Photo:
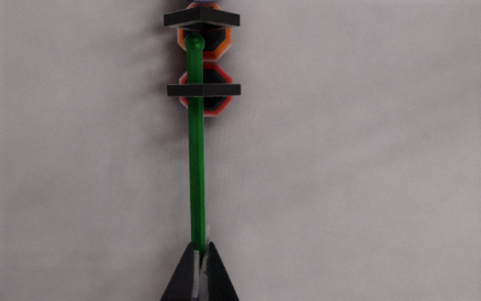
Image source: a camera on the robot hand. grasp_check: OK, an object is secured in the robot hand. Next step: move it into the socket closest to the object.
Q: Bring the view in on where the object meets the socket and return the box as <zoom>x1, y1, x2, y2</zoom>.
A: <zoom>120, 0, 280, 160</zoom>
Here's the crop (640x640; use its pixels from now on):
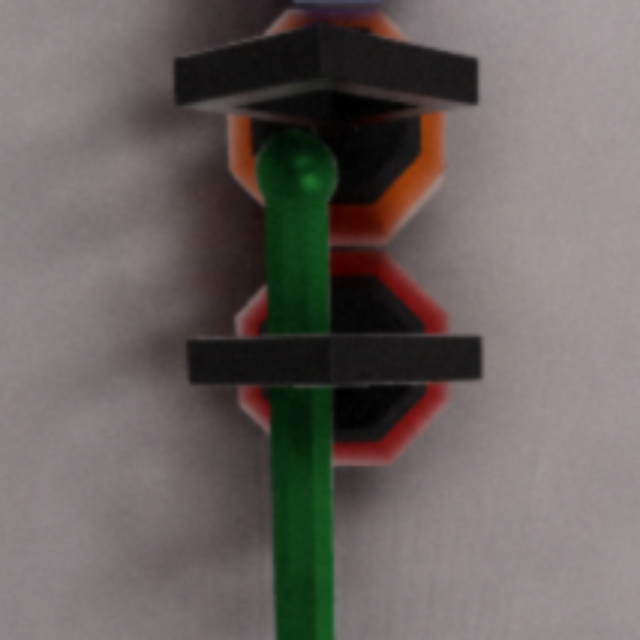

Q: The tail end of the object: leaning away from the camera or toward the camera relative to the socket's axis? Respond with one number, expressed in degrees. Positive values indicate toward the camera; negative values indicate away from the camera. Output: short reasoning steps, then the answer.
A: If it were straight, the object would be seen about 81° from end-on
It's seen about 82° from end-on
Its tail end leans 82 - 81 = 1° away from the camera, so its leading end points toward the camera
Final answer: -1

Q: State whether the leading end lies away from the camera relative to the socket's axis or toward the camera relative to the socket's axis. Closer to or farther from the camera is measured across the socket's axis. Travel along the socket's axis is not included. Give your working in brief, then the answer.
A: Leading end at (295, 130), socket at (328, 105)
Gap along the axis ≈ 1.1 mm
Pushed straight in, it lands at (294, 113)
Its miss has a component of 7.7 px away from the camera
Scale that way ≈ 2.68 px/mm
Offset = 7.7 / 2.68 = 2.9 mm
Final answer: Away
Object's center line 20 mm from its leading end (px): (301, 440)
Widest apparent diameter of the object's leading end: 75 px
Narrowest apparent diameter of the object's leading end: 11 px
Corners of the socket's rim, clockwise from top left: (232, 106), (323, 88), (422, 105), (331, 121)
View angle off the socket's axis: 81°
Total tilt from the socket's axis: 1°
